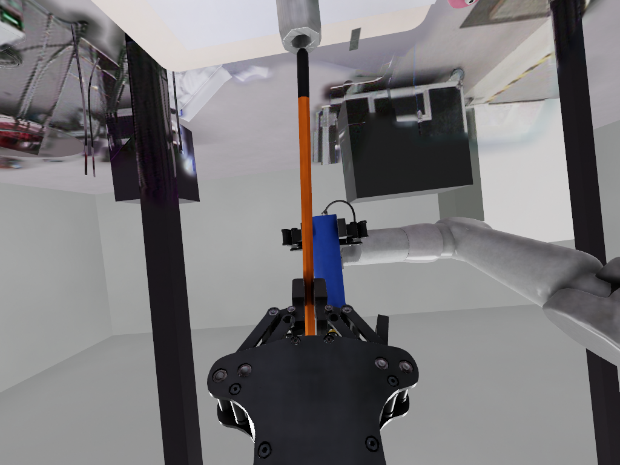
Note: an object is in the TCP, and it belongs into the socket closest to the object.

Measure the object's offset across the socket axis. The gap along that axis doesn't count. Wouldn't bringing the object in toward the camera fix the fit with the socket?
Yes
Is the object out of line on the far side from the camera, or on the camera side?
On the far side from the camera, 2.9 mm.
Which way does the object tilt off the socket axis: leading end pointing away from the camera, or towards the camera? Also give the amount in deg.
6 degrees towards
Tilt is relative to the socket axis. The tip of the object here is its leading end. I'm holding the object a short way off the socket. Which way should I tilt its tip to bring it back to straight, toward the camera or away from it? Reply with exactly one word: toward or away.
away
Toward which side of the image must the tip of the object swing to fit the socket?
Left
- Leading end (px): (302, 49)
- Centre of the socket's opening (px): (301, 42)
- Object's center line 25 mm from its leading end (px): (303, 94)
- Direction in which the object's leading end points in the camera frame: [-0.02, -0.99, -0.14]
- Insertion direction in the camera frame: [-0.11, -0.99, -0.02]
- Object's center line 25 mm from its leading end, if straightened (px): (306, 91)
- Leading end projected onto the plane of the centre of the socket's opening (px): (301, 45)
